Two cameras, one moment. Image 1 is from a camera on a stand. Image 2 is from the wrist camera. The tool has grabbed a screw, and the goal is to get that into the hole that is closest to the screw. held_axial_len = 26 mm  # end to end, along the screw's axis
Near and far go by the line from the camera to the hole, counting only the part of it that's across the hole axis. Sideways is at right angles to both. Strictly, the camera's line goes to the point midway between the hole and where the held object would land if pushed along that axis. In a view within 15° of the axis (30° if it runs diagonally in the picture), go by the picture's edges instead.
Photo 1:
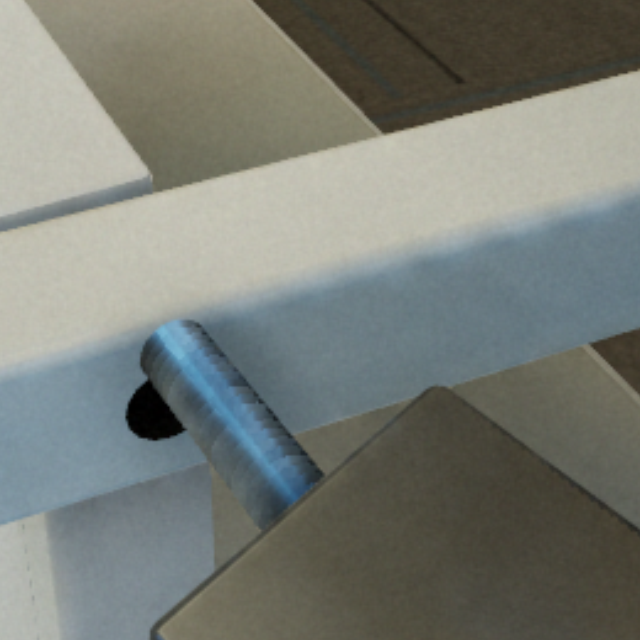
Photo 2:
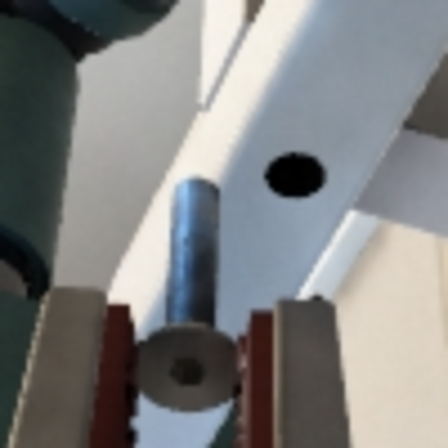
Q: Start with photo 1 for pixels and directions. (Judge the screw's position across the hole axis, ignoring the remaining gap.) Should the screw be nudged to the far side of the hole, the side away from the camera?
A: Yes

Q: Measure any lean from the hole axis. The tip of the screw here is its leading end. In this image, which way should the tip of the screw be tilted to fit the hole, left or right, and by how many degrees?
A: Right, 4 degrees
